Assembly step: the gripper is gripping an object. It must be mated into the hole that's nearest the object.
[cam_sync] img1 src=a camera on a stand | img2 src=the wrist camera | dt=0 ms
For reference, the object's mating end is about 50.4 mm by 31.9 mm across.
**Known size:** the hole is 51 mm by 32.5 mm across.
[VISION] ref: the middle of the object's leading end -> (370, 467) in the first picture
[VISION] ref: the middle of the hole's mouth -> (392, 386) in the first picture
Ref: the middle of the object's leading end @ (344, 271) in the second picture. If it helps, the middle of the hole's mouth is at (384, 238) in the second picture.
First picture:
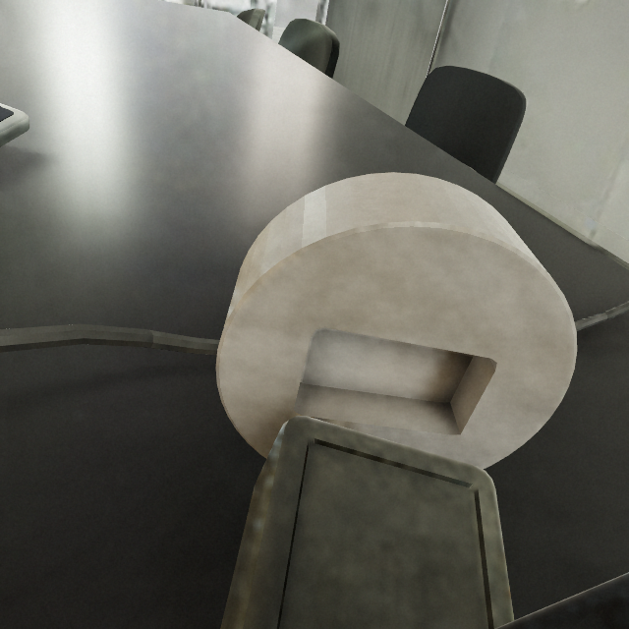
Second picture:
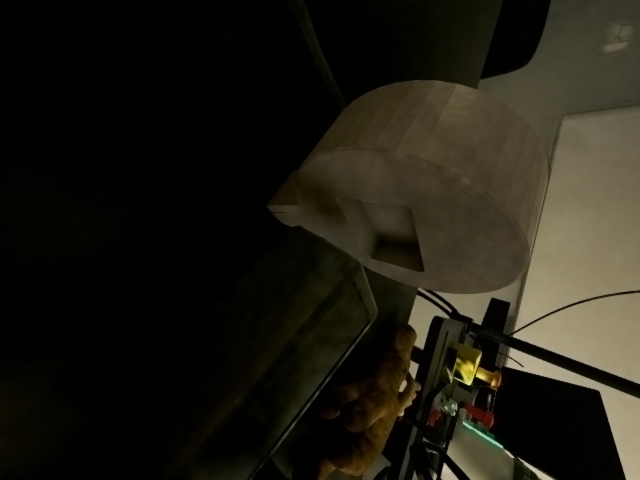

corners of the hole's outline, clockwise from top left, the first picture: (313, 325), (503, 356), (458, 437), (292, 414)
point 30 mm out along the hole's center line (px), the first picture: (409, 479)
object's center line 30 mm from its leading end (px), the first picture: (364, 607)
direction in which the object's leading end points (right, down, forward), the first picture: [0.13, -0.68, 0.72]
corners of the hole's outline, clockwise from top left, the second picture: (334, 197), (410, 204), (427, 274), (369, 258)
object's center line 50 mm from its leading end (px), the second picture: (257, 374)
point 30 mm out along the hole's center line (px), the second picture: (355, 296)
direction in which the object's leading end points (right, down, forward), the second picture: [0.66, -0.70, 0.27]
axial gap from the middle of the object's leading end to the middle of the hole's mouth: 23.5 mm
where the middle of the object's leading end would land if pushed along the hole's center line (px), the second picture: (368, 227)
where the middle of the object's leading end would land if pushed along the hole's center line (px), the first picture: (363, 398)
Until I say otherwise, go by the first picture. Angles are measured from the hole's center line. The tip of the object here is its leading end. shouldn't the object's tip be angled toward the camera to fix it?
no
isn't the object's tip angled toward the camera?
yes
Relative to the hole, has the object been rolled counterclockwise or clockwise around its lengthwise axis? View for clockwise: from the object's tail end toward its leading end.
clockwise
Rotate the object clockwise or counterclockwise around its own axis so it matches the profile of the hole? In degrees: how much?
counterclockwise, 6°
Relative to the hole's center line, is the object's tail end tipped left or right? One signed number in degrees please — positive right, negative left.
-8
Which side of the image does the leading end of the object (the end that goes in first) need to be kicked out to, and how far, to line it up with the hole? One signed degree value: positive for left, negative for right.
8°
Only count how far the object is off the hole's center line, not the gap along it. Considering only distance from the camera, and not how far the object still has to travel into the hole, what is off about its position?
It is too far from the camera
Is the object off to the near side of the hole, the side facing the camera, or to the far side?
far
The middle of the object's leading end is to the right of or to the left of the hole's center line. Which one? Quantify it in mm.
left, 8.6 mm
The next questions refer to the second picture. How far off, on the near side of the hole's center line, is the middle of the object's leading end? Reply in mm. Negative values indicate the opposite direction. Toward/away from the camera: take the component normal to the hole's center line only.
3.0
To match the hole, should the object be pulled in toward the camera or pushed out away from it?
Pushed out
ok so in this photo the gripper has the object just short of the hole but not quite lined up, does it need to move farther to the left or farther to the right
farther to the right
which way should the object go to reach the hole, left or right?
right
